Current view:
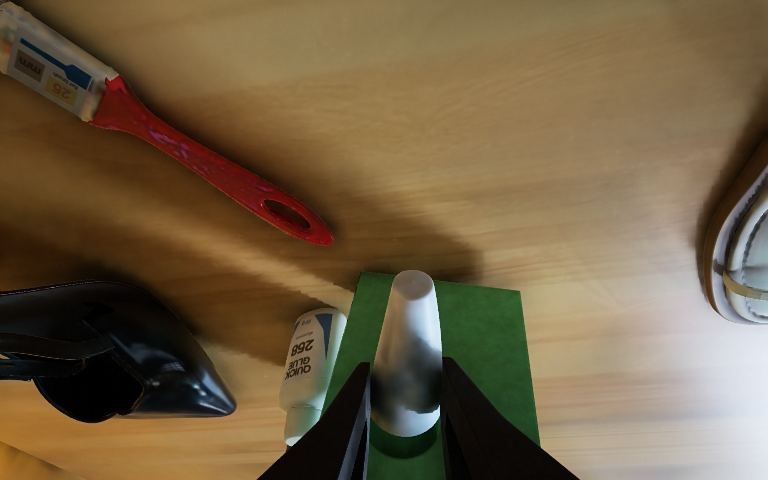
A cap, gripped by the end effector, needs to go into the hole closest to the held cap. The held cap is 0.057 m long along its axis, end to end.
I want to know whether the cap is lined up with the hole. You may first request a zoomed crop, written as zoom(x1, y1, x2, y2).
zoom(240, 200, 520, 480)
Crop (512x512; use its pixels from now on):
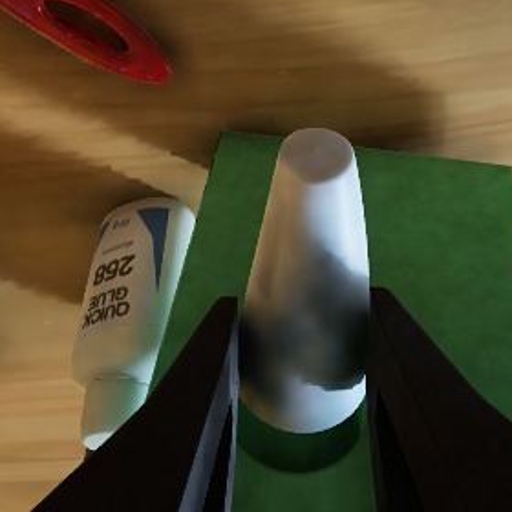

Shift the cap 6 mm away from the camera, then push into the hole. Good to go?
Yes. It's already straight, so go ahead.

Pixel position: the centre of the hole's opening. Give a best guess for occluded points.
(294, 398)

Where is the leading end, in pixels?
(299, 367)

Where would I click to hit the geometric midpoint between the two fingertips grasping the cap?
(301, 324)

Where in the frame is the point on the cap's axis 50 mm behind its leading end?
(314, 186)

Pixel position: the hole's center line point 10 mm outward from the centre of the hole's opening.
(296, 377)

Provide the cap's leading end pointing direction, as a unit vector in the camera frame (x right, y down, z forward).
[0.00, 0.73, 0.68]

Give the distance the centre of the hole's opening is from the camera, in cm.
15.7 cm

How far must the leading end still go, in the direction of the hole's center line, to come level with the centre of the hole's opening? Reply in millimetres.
26 mm

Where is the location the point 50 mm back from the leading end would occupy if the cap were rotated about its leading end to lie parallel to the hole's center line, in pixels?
(316, 184)

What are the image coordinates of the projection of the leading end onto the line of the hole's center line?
(300, 336)

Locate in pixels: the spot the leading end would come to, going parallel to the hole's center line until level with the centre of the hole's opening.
(294, 427)
